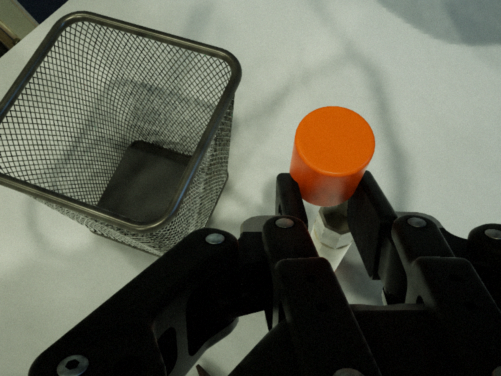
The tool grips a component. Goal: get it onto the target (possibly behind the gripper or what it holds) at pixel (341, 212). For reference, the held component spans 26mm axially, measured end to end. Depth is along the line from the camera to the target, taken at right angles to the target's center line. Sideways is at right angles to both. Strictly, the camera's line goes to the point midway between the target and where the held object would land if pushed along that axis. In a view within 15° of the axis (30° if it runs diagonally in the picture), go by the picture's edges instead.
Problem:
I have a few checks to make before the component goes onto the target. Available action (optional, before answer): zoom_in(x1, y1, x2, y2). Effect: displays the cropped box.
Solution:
zoom_in(250, 140, 410, 300)
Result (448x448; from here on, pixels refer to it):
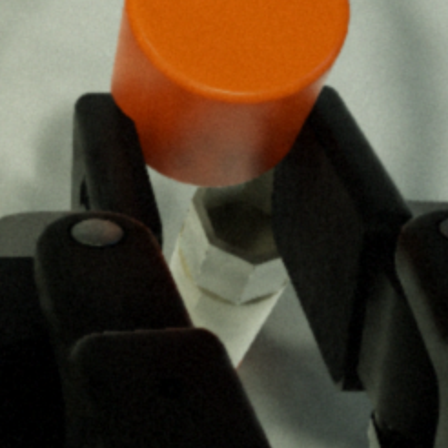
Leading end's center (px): [205, 100]
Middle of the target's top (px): [256, 203]
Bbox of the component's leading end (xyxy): [109, 15, 302, 189]
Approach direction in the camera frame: [0.04, 0.39, 0.92]
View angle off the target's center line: 22°
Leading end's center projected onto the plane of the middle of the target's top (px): [181, 198]
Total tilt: 2°
